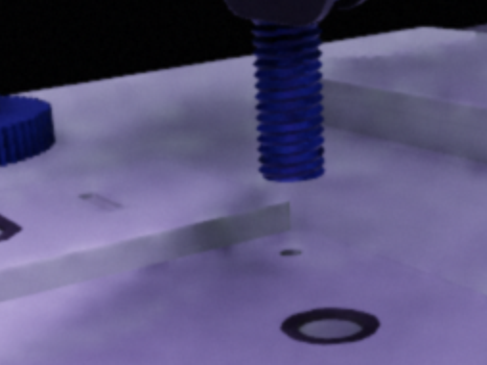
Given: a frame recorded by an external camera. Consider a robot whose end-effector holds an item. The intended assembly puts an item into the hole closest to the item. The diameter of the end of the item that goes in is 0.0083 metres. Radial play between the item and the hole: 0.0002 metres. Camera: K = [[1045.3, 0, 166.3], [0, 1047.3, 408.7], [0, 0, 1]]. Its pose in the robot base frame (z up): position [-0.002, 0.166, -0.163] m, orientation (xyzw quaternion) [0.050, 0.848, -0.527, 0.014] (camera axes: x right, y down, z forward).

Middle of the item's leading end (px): (291, 173)
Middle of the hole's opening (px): (330, 325)
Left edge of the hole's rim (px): (296, 326)
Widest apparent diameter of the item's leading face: 67 px
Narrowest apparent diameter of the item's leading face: 17 px
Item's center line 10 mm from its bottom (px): (288, 92)
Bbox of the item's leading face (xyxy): [258, 165, 325, 182]
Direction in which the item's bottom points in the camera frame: [0.09, 0.89, 0.45]
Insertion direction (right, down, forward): [0.08, 0.89, 0.44]
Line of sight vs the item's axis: 75.6°
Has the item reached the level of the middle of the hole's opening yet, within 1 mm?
No
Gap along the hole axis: 20 mm
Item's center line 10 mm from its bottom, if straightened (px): (289, 92)
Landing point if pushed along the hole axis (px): (295, 323)
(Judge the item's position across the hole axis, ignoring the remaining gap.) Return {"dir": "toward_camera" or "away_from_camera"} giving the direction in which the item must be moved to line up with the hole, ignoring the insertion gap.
{"dir": "toward_camera"}
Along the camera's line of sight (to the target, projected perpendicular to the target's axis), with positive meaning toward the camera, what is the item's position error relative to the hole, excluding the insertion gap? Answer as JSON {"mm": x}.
{"mm": -1}
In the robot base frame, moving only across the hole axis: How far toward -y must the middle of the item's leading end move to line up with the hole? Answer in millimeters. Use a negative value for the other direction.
-2
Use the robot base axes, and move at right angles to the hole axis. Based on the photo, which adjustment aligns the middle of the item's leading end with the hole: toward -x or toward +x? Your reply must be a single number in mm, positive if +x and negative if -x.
-4
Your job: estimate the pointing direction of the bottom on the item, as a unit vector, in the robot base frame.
[-0.01, 0.00, -1.00]
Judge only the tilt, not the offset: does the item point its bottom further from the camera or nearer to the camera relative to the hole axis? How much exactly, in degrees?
0.2° further
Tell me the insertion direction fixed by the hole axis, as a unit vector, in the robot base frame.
[0.00, 0.00, -1.00]
